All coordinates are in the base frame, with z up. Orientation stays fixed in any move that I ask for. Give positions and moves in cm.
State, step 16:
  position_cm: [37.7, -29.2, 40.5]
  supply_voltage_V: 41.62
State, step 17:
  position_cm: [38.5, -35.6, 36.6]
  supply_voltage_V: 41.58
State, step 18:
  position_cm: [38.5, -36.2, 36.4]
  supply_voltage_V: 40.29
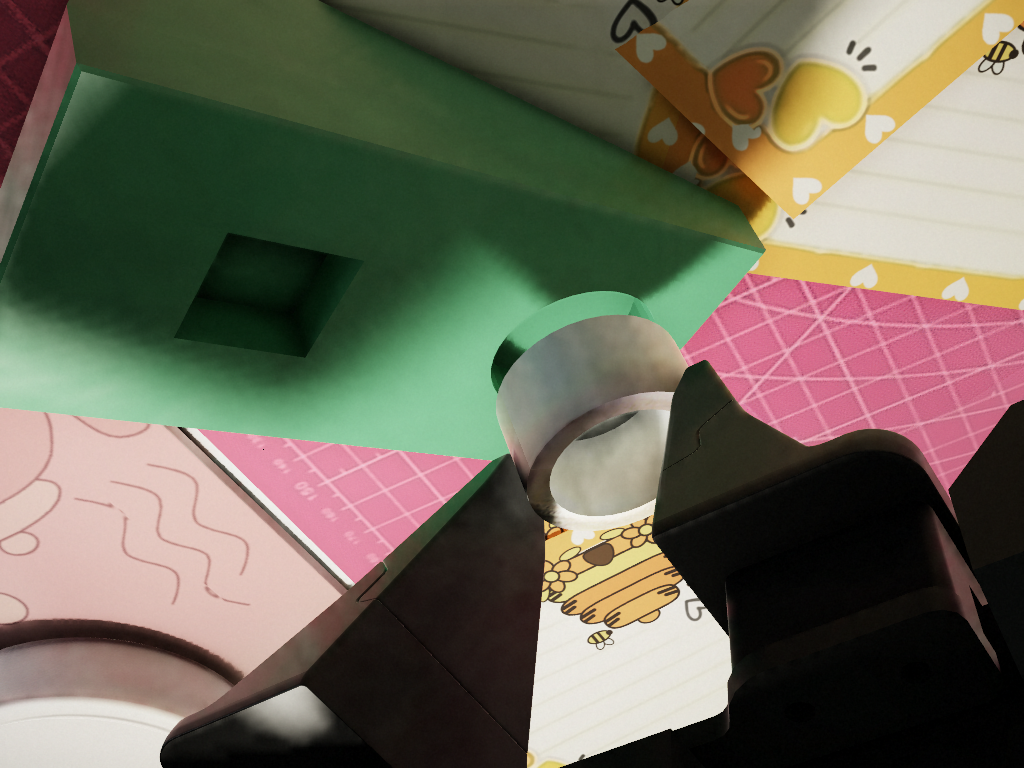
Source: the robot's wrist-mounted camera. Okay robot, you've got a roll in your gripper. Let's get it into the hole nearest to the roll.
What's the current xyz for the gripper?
[38.5, -36.2, 36.4]

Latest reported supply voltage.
40.29 V

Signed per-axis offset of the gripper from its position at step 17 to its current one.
[0.0, -0.6, -0.2]
